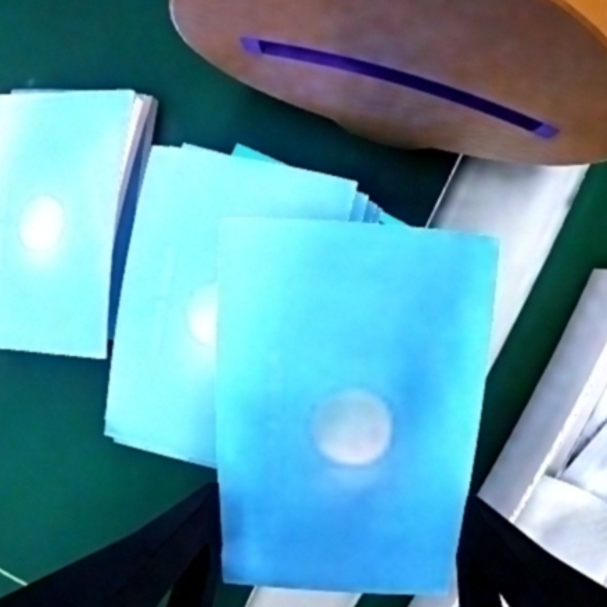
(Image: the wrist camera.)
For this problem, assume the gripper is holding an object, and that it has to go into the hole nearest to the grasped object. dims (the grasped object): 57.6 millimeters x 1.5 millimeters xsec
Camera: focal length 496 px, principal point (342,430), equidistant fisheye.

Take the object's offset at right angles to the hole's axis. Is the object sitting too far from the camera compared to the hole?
No
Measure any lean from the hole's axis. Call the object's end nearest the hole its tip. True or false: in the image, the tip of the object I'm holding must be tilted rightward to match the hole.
True
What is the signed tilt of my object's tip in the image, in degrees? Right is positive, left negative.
-12°
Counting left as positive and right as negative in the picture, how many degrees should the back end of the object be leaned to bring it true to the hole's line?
12°
